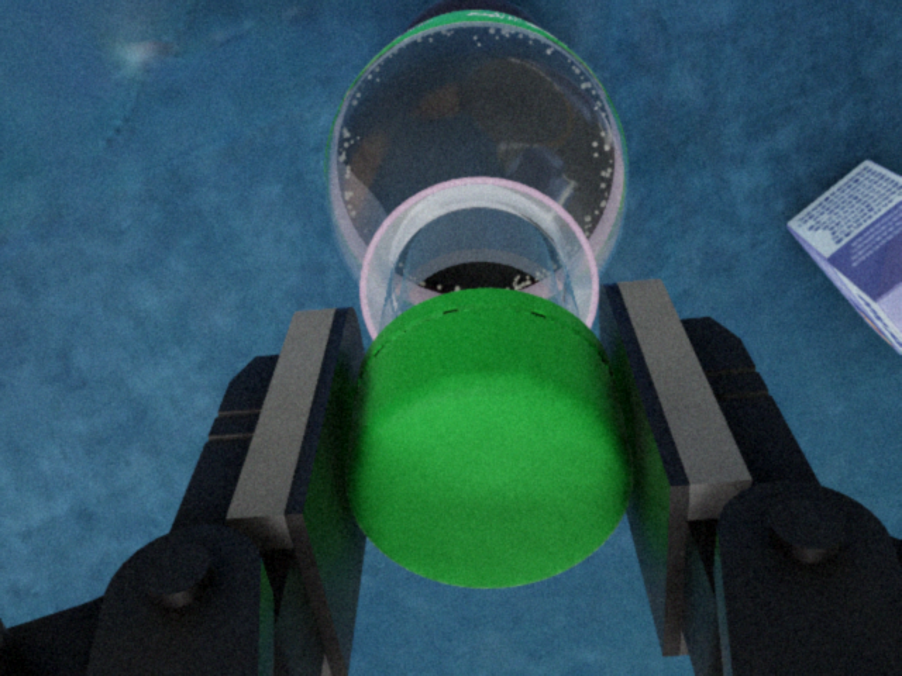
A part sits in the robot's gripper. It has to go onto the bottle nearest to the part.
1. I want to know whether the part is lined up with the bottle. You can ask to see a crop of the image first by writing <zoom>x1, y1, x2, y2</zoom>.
<zoom>380, 140, 770, 530</zoom>
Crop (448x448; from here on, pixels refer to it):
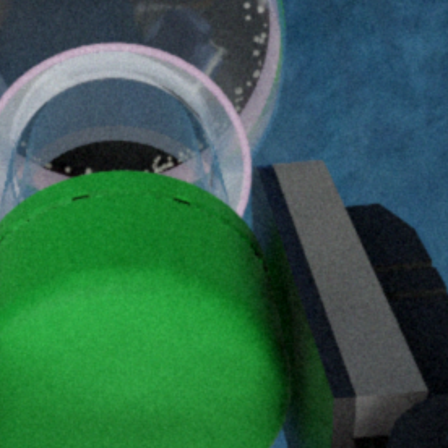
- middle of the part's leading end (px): (120, 297)
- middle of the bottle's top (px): (114, 238)
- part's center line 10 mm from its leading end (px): (123, 362)
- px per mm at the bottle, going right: 9.5
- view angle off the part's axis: 38 degrees
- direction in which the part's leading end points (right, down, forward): [0.01, -0.55, 0.83]
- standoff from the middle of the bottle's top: 4.1 mm
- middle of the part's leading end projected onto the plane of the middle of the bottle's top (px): (119, 279)
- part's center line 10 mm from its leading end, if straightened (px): (121, 349)

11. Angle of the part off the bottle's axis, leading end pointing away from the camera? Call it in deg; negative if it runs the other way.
-9

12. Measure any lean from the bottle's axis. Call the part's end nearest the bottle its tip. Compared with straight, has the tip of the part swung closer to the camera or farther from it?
closer

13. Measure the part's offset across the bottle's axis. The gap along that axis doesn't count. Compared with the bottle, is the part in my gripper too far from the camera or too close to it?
It's too far from the camera.

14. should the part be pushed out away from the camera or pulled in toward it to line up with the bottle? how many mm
pulled in toward the camera, 4.9 mm
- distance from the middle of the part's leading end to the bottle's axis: 4.9 mm
